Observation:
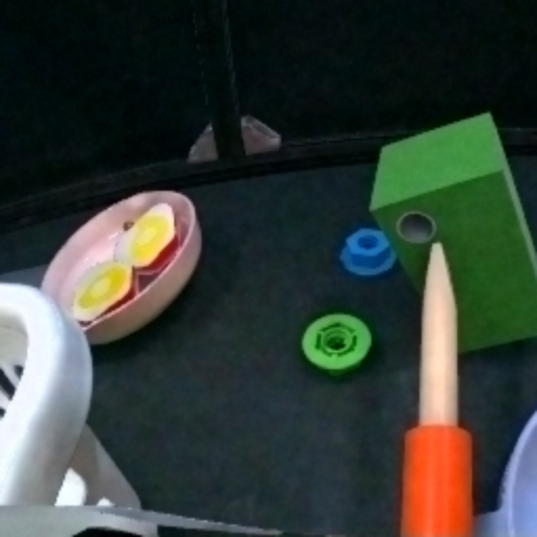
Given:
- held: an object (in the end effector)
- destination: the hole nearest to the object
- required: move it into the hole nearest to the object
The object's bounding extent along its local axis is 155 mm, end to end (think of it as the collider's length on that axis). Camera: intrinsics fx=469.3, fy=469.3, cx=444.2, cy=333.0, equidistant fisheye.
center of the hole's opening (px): x=416, y=227
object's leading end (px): x=440, y=253
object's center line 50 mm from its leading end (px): x=439, y=363
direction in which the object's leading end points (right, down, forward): [0.01, -0.83, 0.55]
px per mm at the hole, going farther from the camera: 2.0
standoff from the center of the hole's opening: 7 mm
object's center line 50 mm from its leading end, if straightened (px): x=441, y=355
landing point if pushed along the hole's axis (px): x=440, y=242

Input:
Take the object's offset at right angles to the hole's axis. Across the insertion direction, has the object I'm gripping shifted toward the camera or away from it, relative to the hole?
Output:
It has shifted away from the camera.

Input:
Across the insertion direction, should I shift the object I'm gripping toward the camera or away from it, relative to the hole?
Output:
I should shift it toward the camera.

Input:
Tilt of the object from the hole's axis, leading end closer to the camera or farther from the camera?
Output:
closer

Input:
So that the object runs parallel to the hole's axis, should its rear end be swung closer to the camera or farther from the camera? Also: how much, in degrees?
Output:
closer, 5°

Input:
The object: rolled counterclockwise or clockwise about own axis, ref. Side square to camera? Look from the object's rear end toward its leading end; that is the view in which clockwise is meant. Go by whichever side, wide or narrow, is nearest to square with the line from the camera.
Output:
counterclockwise
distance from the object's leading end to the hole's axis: 12 mm
